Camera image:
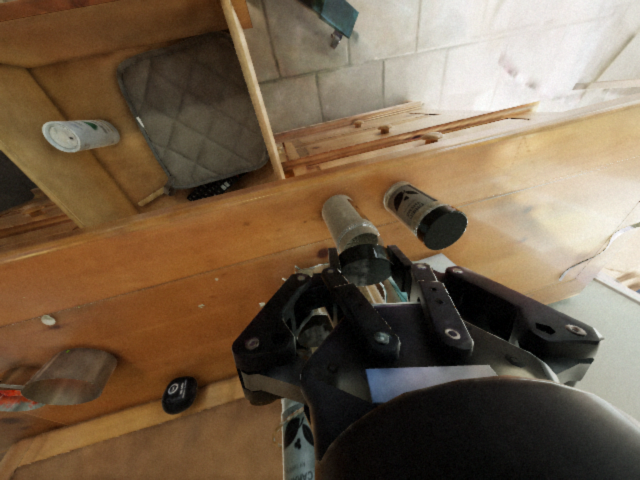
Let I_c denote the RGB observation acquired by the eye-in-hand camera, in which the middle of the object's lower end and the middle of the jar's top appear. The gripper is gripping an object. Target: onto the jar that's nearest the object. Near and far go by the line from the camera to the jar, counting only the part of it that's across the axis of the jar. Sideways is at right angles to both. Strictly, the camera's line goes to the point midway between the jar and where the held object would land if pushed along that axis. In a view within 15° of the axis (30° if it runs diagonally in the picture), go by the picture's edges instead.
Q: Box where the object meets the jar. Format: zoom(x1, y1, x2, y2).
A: zoom(310, 200, 410, 300)
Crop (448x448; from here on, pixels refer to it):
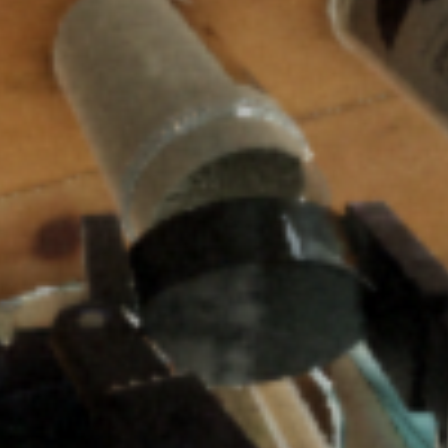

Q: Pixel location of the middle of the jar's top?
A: (238, 225)

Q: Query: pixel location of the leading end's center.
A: (238, 269)

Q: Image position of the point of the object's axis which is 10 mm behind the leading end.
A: (247, 317)

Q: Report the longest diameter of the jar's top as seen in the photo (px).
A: 197

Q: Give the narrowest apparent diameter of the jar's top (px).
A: 142

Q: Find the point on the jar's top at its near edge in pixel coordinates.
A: (199, 160)

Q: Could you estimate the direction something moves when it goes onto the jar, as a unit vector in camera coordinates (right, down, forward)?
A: [-0.20, -0.55, 0.81]

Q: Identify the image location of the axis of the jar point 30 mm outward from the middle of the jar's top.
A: (301, 325)

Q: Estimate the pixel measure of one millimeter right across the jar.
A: 4.9

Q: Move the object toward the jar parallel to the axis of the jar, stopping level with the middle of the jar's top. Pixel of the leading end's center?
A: (199, 204)

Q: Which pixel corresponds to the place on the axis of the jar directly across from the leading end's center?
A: (280, 291)

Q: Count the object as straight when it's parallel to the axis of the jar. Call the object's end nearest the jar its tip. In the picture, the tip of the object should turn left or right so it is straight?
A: left

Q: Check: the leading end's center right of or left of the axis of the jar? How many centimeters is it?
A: 0.45 cm left

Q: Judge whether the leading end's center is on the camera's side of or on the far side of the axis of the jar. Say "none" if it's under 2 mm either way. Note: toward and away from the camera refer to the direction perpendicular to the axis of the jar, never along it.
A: Camera's side

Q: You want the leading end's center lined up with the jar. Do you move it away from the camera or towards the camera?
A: Away

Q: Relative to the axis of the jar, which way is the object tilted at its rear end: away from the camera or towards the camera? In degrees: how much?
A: 9.9 degrees away
